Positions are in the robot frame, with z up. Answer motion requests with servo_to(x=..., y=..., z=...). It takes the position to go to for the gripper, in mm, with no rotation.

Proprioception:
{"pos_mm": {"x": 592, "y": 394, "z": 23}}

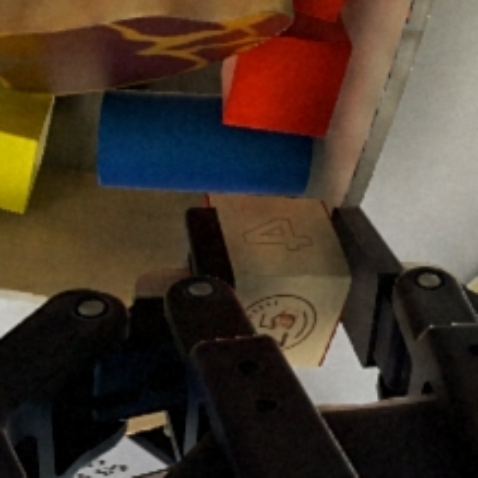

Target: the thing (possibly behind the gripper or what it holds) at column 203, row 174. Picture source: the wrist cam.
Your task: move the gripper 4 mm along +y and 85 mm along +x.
servo_to(x=677, y=398, z=23)
